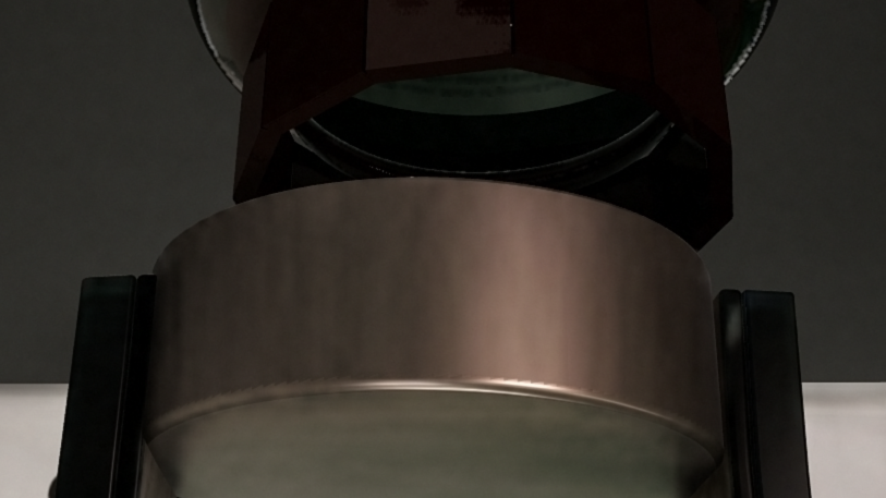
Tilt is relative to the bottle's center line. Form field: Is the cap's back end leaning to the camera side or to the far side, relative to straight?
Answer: The back end leans 6° to the far side.

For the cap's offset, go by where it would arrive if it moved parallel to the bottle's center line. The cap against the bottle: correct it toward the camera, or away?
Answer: toward the camera

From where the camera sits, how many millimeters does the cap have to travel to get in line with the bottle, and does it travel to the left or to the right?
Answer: 5.4 mm, to the right
